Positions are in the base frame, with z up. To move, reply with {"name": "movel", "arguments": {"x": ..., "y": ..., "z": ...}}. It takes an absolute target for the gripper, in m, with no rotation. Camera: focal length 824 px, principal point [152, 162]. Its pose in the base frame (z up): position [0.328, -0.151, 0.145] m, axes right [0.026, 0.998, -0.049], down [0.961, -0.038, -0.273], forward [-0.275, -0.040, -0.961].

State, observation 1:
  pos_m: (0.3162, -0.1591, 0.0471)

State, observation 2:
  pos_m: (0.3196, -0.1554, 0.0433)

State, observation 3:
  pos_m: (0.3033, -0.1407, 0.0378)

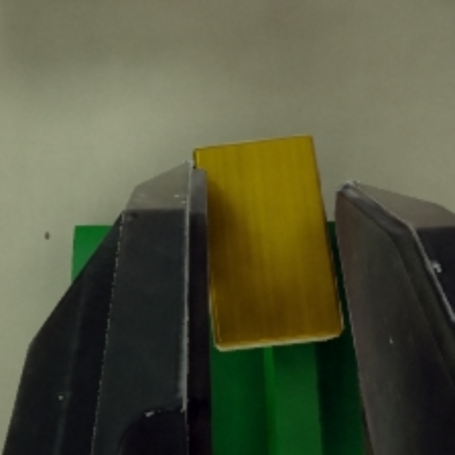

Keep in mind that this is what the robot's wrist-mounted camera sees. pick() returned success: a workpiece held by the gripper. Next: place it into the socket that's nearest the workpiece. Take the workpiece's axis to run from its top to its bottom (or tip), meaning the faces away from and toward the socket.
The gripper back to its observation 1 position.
{"name": "movel", "arguments": {"x": 0.3162, "y": -0.1591, "z": 0.0471}}

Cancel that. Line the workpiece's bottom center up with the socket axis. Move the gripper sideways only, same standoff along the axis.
{"name": "movel", "arguments": {"x": 0.3195, "y": -0.1477, "z": 0.0378}}

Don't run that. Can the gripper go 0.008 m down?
{"name": "movel", "arguments": {"x": 0.3033, "y": -0.1407, "z": 0.0298}}
